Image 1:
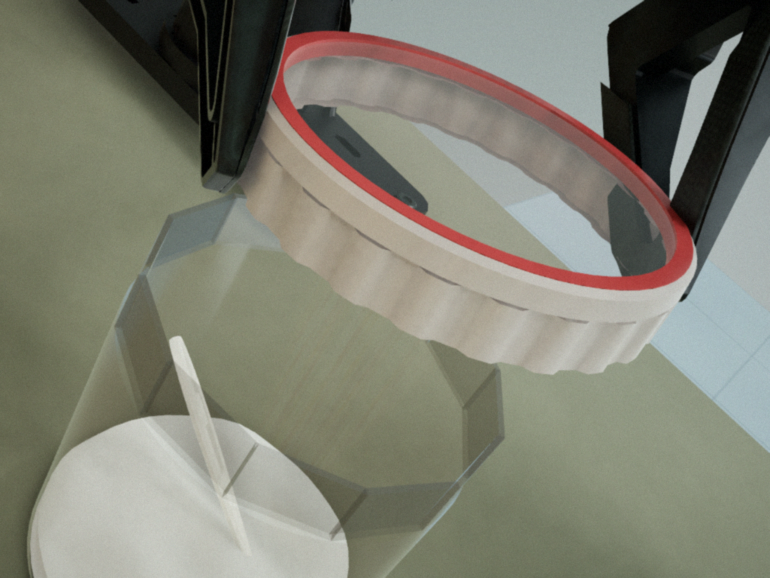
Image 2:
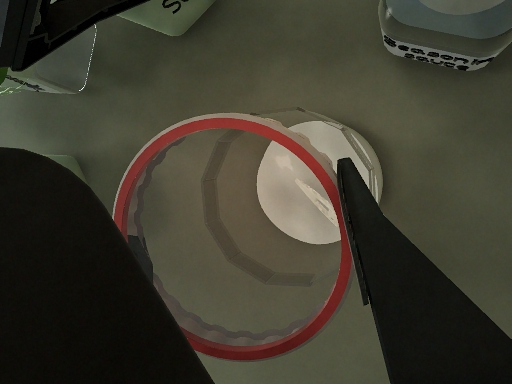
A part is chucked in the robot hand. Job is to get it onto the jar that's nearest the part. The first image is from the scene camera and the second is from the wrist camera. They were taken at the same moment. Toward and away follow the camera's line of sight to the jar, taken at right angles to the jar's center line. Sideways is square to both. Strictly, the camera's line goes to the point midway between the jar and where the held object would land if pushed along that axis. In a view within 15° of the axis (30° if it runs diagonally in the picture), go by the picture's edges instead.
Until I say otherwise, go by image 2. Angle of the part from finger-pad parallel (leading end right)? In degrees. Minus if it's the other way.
0
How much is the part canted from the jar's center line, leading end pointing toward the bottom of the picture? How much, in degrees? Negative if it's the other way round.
-5
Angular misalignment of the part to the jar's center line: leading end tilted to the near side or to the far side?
Far side
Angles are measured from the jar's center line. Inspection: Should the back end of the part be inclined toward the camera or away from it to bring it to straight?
The back end should be inclined 5° away from the camera.
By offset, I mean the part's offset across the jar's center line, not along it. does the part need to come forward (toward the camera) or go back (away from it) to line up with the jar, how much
forward, 11.1 mm
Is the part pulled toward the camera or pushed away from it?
pushed
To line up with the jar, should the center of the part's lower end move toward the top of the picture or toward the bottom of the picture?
Up
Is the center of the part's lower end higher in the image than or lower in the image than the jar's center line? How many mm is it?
Lower, 4.1 mm
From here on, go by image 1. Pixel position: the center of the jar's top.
(337, 326)
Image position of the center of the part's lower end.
(449, 215)
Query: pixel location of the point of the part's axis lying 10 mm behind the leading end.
(471, 171)
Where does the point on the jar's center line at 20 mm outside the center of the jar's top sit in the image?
(384, 253)
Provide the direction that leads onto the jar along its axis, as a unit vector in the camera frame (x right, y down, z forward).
[-0.47, 0.70, 0.53]
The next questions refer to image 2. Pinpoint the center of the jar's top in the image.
(280, 199)
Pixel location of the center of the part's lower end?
(237, 232)
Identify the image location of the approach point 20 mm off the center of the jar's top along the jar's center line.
(265, 206)
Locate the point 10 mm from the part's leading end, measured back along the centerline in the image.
(229, 239)
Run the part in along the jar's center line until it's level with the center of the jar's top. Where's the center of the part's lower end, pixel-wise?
(263, 218)
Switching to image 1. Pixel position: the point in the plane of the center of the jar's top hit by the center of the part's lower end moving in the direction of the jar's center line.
(378, 319)
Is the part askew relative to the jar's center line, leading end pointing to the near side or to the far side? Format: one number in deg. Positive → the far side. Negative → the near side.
-1
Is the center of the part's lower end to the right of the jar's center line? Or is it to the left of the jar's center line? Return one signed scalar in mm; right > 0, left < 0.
6.1
